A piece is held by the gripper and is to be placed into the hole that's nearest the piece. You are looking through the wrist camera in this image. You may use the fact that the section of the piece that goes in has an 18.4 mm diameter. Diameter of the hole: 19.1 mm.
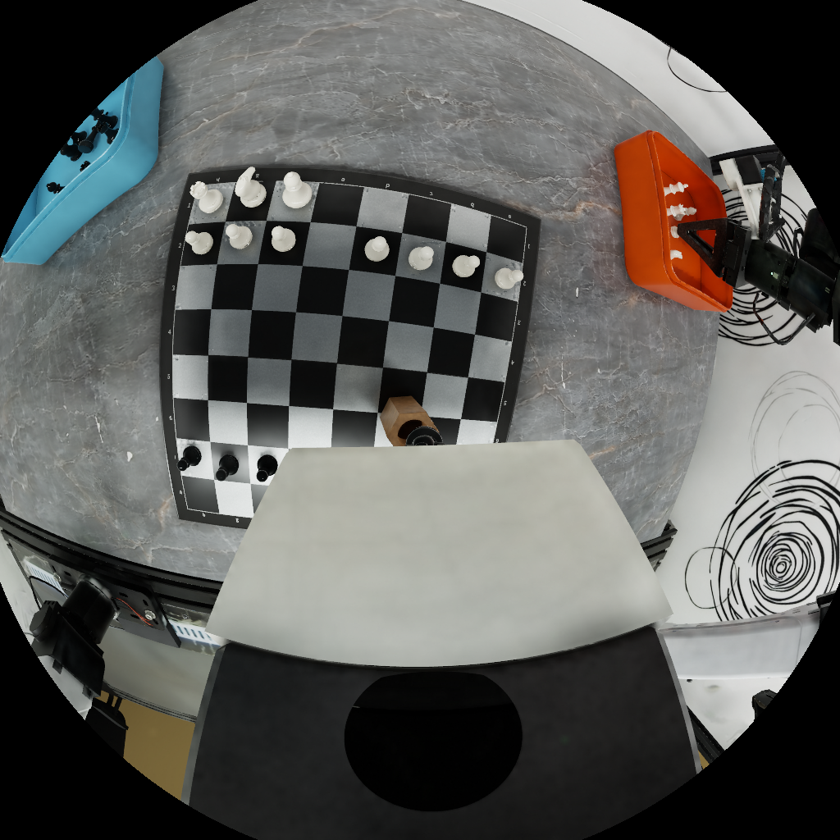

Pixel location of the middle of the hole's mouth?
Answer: (413, 435)
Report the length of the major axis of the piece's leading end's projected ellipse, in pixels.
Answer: 35 px
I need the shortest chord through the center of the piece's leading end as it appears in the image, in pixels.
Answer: 31 px
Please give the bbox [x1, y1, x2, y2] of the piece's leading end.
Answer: [406, 425, 441, 456]
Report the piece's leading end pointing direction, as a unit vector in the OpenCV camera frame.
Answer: [-0.01, -0.37, 0.93]
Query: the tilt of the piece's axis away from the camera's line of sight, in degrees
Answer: 26 degrees
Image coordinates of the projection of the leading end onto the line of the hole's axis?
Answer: (423, 451)
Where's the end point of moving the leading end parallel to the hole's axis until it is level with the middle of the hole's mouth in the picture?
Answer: (413, 426)
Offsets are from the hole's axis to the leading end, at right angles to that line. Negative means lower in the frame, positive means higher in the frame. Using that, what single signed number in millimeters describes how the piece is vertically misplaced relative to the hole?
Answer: +5.6 mm
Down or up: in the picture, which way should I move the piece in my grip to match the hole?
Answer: down
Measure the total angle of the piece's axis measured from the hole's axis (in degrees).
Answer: 13 degrees
